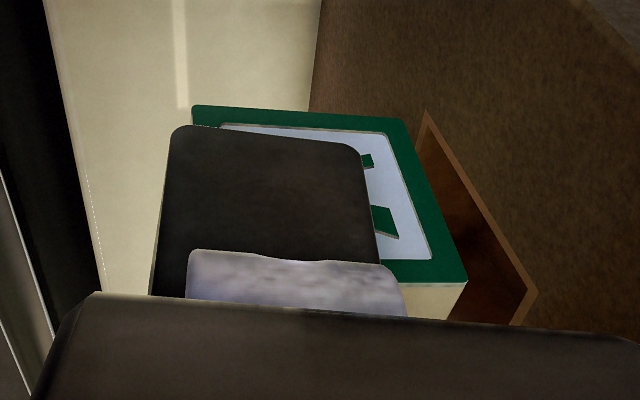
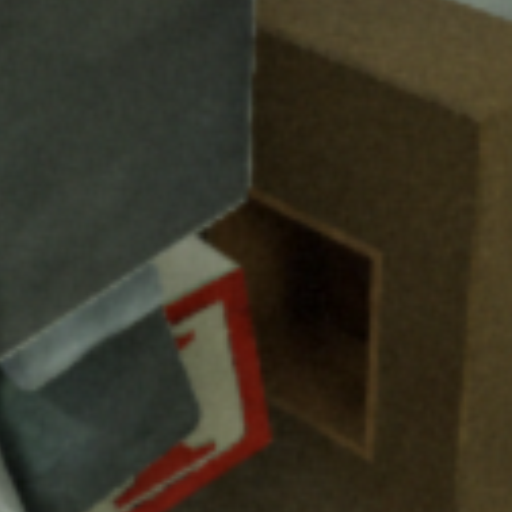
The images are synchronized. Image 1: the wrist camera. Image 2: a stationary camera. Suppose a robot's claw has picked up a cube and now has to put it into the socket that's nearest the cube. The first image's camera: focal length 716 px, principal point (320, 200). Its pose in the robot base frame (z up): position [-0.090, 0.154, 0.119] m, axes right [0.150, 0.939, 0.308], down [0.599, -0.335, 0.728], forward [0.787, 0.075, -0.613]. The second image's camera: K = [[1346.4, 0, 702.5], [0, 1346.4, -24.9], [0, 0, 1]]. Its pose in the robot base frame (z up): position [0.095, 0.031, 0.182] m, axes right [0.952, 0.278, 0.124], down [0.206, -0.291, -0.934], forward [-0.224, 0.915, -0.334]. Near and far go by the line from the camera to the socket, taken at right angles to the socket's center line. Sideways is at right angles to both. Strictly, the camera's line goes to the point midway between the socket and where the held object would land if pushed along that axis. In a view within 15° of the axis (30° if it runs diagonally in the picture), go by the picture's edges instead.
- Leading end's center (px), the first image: (398, 266)
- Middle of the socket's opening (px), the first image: (446, 267)
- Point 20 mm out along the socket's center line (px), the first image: (323, 293)
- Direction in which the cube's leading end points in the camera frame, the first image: [0.96, 0.03, 0.28]
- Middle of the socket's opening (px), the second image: (288, 312)
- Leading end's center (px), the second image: (196, 309)
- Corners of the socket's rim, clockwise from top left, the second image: (214, 178), (373, 258), (364, 448), (214, 359)
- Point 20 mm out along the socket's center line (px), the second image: (170, 378)
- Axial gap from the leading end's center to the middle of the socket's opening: 10.4 mm
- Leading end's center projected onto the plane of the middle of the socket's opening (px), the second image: (256, 279)
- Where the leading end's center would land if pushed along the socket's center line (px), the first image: (464, 253)
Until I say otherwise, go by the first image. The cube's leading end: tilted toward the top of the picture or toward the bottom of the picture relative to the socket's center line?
Down
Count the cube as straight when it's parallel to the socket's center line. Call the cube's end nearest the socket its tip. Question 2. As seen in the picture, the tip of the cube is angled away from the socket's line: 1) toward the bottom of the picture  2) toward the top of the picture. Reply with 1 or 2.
1
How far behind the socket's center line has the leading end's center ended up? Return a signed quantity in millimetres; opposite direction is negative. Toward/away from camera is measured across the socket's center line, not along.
-7.1
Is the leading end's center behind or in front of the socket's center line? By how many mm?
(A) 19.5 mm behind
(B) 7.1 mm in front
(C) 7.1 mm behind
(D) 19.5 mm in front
B
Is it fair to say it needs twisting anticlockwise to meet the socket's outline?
No
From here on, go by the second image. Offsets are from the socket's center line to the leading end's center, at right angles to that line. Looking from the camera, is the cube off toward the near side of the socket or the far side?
Far side
